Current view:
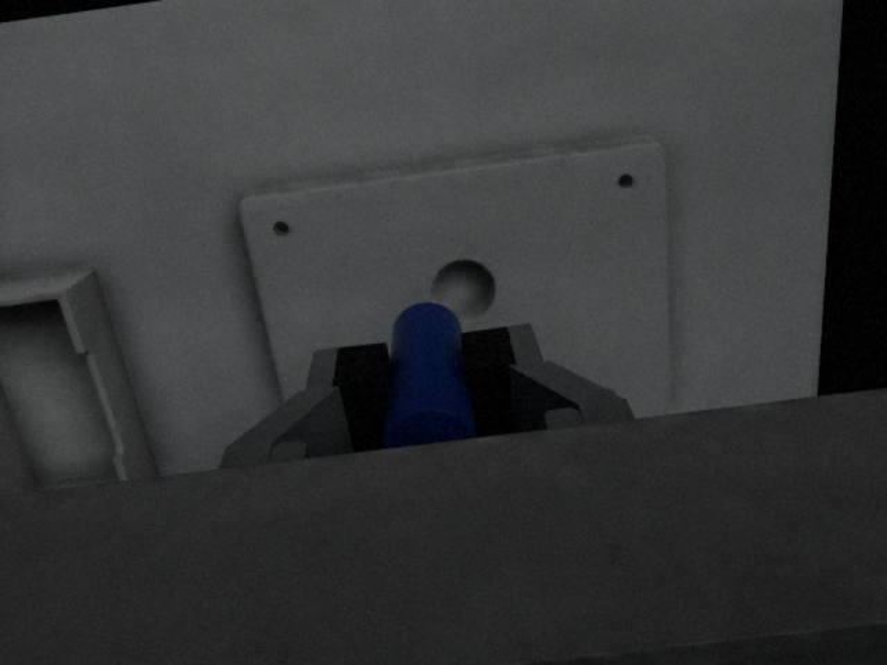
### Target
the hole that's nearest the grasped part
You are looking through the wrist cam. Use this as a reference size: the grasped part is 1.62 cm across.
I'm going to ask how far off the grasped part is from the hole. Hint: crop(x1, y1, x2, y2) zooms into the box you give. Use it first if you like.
crop(300, 170, 600, 470)
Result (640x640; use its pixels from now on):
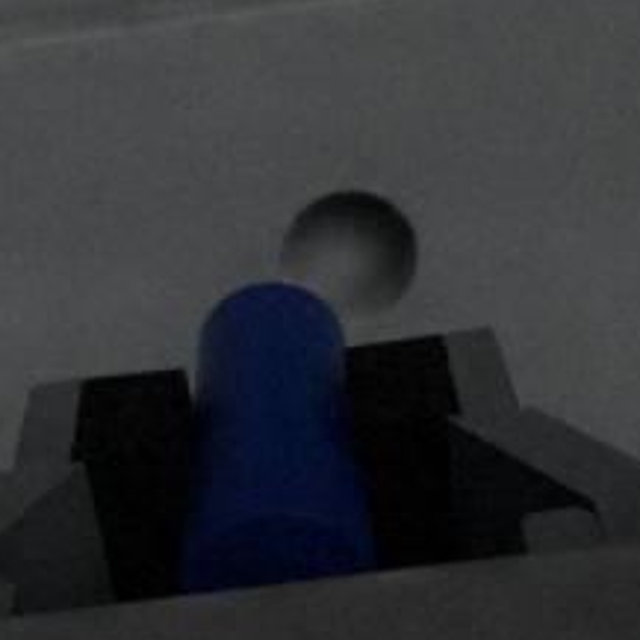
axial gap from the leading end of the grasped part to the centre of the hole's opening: 30.9 mm
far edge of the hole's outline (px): (357, 321)
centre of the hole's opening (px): (349, 258)
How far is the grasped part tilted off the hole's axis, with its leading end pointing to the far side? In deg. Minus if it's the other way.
-2.3
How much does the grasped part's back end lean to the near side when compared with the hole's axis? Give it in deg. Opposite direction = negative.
-2.3
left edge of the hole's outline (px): (282, 267)
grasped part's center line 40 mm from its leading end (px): (277, 540)
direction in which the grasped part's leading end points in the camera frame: [-0.03, -0.40, 0.91]
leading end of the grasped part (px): (271, 350)
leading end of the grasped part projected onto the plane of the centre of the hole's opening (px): (266, 260)
